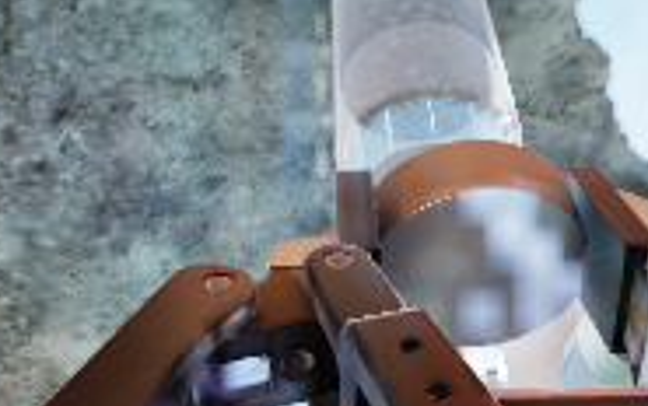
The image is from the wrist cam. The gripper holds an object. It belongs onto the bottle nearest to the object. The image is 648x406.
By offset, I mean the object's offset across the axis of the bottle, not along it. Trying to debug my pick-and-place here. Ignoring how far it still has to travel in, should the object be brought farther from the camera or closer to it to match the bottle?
Farther
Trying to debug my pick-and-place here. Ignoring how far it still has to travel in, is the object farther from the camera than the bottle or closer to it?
Closer
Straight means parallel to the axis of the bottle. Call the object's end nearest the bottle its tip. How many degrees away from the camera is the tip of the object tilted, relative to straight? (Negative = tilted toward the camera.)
7°
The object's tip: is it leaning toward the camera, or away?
away
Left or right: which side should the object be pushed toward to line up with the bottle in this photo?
left
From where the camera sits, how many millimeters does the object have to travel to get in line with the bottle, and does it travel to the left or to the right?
6 mm, to the left
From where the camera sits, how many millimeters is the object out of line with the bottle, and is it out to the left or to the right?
6 mm, to the right
